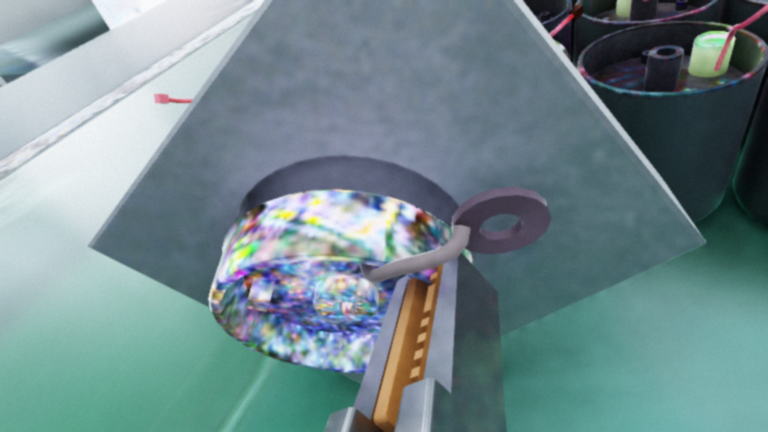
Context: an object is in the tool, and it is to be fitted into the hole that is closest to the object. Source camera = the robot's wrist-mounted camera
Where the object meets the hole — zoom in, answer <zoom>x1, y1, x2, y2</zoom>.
<zoom>190, 0, 600, 410</zoom>
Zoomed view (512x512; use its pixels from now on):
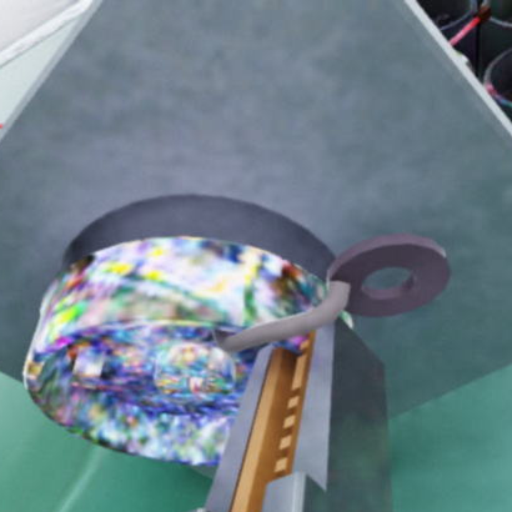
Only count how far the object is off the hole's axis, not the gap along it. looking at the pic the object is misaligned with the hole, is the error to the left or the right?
to the left
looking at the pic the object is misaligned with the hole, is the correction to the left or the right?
to the right
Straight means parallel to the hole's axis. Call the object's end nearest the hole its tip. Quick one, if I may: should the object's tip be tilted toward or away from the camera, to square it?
Away
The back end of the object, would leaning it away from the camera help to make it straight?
No
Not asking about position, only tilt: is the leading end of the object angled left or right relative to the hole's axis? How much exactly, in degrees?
Left, 2°
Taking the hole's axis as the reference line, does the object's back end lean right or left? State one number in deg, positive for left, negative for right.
-2
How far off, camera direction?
2 mm too close to the camera.
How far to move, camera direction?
2 mm away from the camera.
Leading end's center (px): (199, 332)
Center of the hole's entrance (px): (204, 318)
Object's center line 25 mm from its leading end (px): (188, 429)
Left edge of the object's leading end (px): (50, 315)
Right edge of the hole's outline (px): (350, 338)
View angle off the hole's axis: 47°
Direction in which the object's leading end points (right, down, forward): [0.05, -0.77, 0.63]
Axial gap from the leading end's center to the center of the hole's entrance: 6 mm
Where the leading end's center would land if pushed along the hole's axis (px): (202, 313)
